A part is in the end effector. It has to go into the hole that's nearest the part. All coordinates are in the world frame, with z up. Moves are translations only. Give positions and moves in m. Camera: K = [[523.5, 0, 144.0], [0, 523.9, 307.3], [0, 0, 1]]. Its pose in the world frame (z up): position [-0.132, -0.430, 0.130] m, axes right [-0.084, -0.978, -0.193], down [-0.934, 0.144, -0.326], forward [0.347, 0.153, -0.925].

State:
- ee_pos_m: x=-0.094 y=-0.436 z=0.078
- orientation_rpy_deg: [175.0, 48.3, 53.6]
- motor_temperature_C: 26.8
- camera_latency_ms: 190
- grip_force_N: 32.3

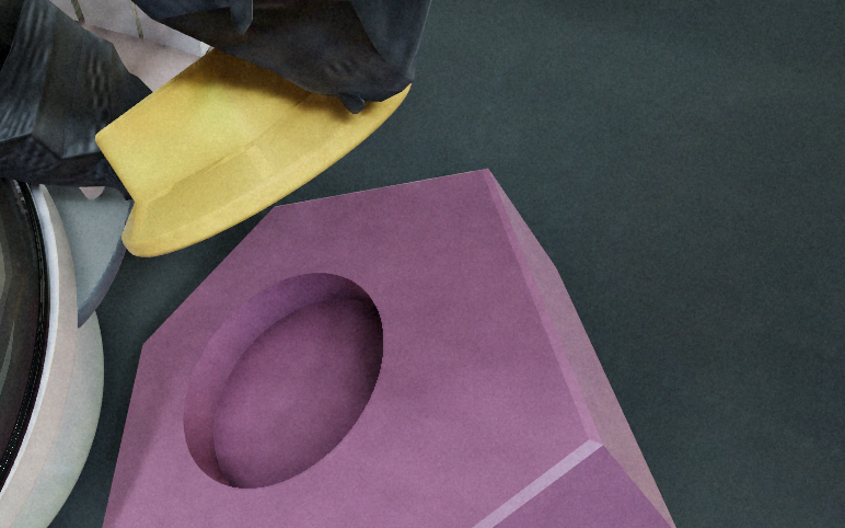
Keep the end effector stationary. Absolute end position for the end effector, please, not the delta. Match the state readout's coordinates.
x=-0.094 y=-0.436 z=0.078
